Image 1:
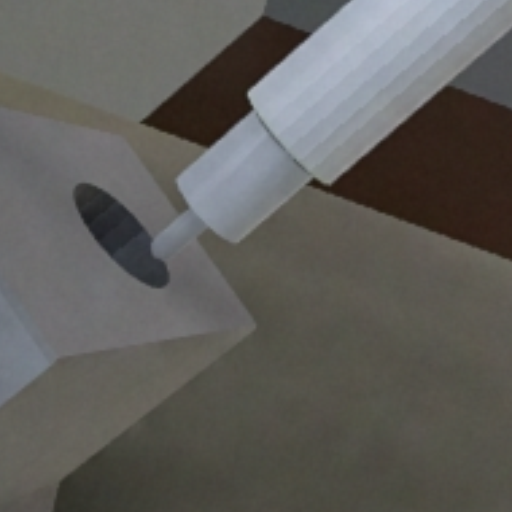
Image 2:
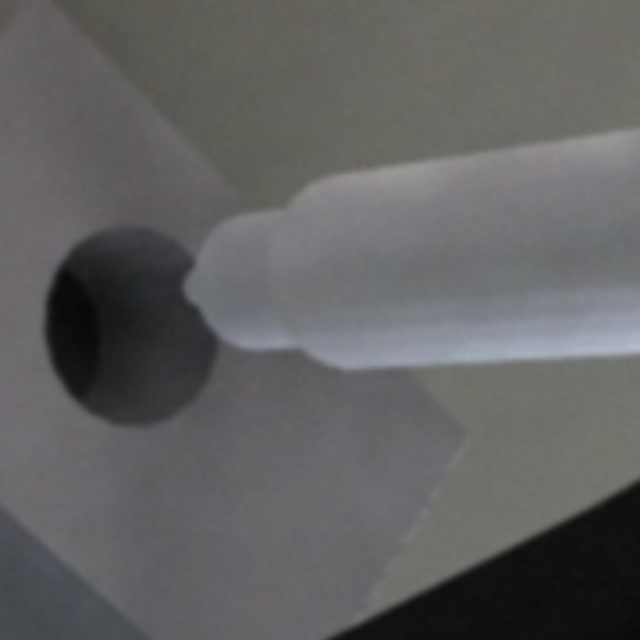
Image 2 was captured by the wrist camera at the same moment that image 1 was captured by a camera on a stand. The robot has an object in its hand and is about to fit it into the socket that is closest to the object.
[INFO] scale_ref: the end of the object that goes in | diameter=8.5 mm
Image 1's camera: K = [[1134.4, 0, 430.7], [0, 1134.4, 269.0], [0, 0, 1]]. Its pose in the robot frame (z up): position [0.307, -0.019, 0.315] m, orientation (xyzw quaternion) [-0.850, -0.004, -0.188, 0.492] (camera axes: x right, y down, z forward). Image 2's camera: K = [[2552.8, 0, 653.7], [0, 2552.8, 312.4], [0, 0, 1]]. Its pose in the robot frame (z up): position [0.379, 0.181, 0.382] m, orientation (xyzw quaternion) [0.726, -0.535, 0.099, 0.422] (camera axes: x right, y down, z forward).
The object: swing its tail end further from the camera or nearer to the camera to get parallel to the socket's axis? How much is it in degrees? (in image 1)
1° nearer

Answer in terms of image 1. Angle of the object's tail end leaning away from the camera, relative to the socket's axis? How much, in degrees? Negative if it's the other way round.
1

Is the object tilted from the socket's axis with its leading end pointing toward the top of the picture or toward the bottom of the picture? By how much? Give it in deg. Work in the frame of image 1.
2° down

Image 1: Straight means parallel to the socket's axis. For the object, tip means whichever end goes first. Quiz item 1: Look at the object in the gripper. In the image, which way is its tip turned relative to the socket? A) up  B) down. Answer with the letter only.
B

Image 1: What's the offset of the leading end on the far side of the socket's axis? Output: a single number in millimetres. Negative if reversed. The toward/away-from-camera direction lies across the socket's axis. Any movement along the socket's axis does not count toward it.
-2.1

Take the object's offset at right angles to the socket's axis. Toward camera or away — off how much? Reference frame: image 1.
2.1 mm toward the camera.
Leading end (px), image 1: [154, 256]
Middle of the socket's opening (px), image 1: [122, 235]
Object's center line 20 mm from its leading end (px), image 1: [305, 124]
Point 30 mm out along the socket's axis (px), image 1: [354, 47]
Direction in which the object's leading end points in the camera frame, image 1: [-0.76, 0.63, 0.14]
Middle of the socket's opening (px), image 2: [134, 326]
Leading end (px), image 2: [192, 288]
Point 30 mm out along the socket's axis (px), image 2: [420, 289]
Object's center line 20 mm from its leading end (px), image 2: [368, 270]
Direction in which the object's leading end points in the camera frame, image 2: [-0.67, 0.05, 0.75]
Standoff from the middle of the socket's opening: 1.8 mm
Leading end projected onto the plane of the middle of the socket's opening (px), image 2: [176, 290]
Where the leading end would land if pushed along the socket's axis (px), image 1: [140, 267]

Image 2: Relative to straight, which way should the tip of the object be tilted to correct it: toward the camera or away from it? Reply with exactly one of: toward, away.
toward

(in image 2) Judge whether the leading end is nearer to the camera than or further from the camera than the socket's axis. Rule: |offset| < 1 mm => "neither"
Further

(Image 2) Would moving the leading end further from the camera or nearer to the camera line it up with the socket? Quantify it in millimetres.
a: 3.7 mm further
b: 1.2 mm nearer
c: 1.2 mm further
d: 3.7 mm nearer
d
